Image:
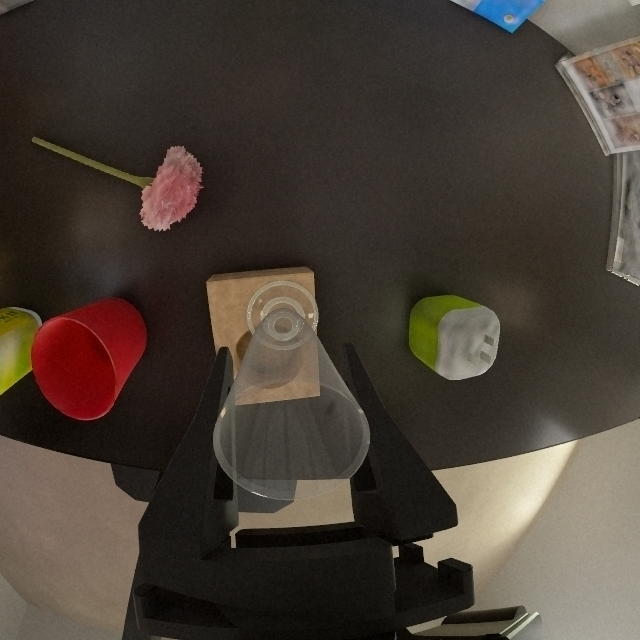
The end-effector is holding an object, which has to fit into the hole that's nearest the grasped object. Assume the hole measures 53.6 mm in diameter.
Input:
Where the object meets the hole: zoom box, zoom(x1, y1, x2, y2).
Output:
zoom(80, 120, 460, 500)
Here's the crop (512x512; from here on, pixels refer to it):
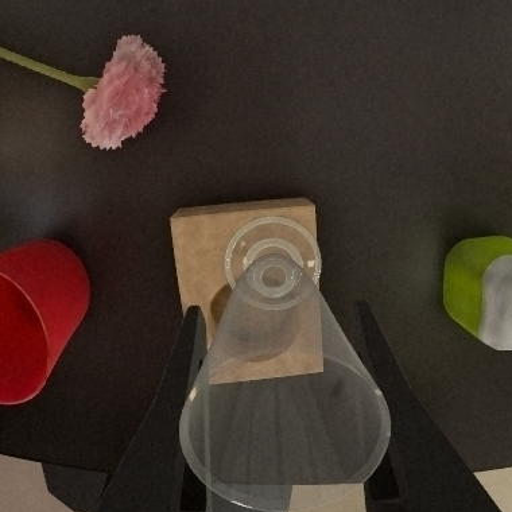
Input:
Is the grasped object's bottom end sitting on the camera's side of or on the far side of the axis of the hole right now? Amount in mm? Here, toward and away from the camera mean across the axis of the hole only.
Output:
Camera's side, 31 mm
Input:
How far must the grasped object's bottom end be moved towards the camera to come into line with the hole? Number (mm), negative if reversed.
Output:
-31
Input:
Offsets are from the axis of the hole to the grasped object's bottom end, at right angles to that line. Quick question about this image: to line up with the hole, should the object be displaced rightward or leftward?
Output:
It should be displaced leftward.
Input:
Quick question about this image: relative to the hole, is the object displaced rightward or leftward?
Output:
It's displaced rightward.
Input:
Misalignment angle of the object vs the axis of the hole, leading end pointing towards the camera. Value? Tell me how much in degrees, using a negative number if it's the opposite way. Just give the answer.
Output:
-1
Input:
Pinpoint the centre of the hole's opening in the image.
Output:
[254, 320]
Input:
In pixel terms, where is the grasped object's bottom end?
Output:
[272, 263]
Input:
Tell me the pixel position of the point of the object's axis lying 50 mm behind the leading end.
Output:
[275, 294]
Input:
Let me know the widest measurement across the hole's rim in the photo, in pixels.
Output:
94 px
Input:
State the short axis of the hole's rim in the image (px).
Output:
87 px
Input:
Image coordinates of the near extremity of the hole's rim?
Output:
[245, 275]
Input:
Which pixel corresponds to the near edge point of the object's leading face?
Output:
[265, 215]
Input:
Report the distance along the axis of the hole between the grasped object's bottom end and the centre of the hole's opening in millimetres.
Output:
2 mm
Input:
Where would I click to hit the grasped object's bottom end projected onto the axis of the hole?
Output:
[254, 321]
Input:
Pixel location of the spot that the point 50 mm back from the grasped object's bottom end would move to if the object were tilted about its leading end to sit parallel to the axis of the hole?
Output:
[282, 294]
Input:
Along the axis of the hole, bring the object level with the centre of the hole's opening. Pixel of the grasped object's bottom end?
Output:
[272, 263]
